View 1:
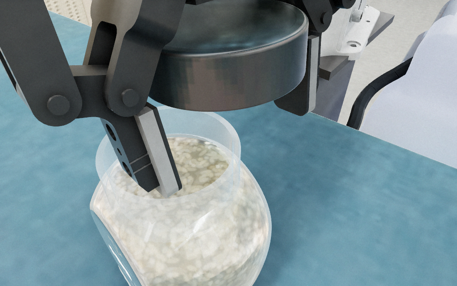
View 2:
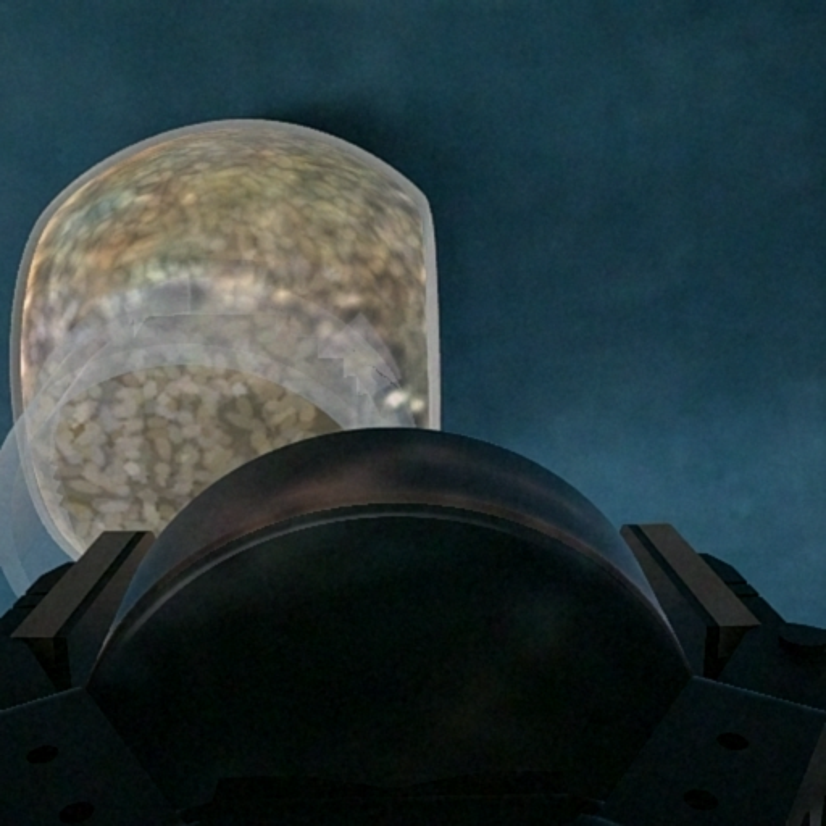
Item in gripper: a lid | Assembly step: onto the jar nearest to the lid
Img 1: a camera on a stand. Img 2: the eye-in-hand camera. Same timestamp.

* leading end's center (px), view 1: (221, 69)
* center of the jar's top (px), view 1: (169, 147)
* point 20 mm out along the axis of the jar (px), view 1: (163, 109)
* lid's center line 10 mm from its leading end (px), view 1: (219, 45)
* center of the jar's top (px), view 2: (202, 536)
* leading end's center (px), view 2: (390, 679)
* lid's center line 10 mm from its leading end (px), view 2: (391, 732)
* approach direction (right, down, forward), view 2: [-0.03, -0.44, 0.90]
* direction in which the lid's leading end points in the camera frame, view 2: [-0.04, -0.33, 0.94]
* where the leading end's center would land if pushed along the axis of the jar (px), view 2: (389, 548)
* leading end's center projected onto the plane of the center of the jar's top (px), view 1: (222, 123)

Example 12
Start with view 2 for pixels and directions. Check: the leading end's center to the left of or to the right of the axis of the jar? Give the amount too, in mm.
27.0 mm right

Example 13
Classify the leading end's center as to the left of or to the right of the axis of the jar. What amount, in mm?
27.0 mm right

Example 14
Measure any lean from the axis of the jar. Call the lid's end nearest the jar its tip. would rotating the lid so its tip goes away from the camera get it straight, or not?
no

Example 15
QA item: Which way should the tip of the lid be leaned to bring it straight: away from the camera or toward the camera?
The tip should be leaned 7° toward the camera.

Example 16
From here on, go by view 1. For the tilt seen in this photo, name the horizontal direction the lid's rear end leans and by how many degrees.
Left, 3°
